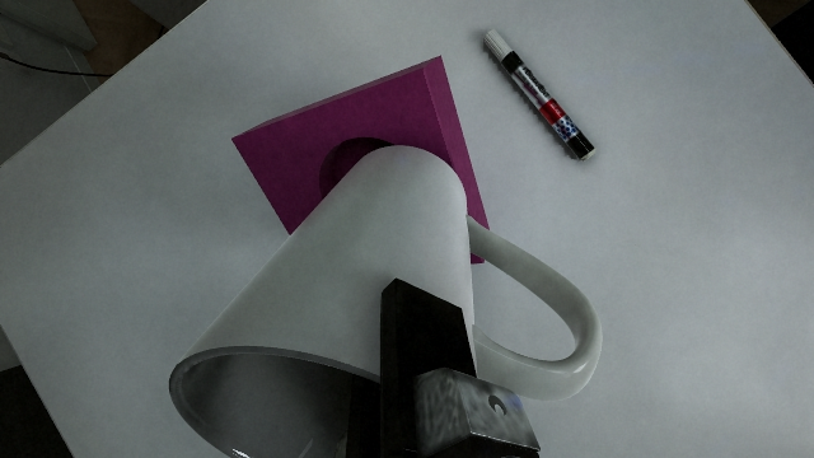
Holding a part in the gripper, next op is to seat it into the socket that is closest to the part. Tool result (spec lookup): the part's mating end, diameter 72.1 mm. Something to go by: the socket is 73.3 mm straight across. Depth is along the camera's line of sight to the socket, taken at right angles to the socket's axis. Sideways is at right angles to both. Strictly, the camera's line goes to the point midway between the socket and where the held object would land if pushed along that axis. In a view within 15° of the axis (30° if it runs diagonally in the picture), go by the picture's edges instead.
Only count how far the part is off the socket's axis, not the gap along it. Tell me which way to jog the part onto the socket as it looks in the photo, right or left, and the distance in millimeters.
Left, 16.9 millimeters
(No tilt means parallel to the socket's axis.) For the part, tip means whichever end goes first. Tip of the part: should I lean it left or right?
Right.
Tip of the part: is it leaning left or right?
Left.
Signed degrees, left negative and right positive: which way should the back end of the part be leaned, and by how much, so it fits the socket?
-5.8°
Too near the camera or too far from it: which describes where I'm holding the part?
Too near the camera.
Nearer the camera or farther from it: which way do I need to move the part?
Farther from it.
